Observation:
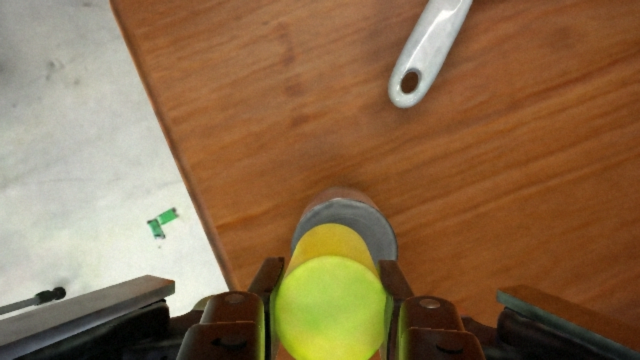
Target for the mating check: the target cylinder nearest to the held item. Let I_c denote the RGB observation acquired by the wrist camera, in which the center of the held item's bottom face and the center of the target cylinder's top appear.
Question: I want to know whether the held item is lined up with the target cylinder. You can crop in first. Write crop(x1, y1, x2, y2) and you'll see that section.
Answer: crop(220, 110, 470, 360)
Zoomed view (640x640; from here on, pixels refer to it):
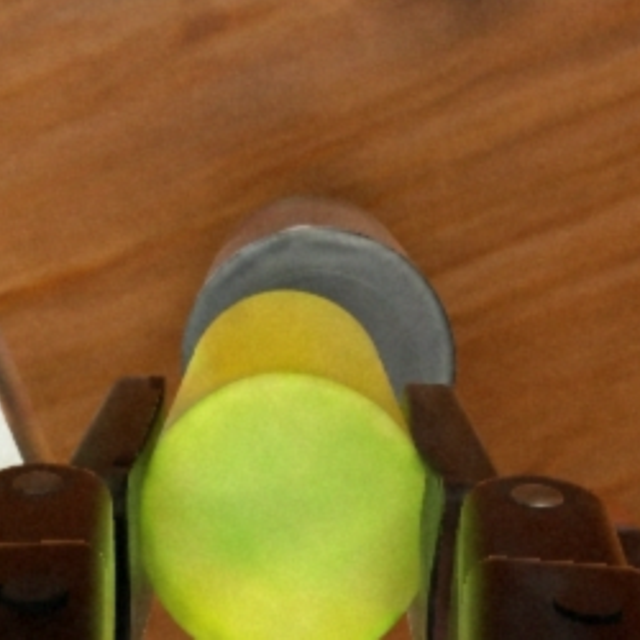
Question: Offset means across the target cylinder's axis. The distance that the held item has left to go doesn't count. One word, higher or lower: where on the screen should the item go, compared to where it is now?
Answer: higher
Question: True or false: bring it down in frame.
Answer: False
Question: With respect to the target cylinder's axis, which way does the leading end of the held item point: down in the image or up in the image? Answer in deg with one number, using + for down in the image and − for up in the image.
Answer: 1
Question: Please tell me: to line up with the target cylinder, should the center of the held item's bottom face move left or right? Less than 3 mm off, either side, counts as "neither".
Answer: right
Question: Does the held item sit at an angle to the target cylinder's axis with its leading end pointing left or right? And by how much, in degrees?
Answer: 0 degrees
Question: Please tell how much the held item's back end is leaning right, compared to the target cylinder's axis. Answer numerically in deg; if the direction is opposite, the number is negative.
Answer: 0
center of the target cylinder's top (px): [318, 364]
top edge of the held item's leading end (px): [285, 289]
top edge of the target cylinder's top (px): [318, 226]
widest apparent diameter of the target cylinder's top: 277 px
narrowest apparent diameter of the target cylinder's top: 270 px
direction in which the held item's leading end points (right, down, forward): [0.03, -0.04, 1.00]
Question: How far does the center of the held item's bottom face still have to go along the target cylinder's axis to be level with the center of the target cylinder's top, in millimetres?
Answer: Hard to tell from nearly end-on: probably 0 to 13 mm. A look from the side would help.
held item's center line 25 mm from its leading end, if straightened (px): [285, 434]
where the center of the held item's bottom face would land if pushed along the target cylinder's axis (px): [285, 377]
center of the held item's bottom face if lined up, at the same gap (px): [319, 372]
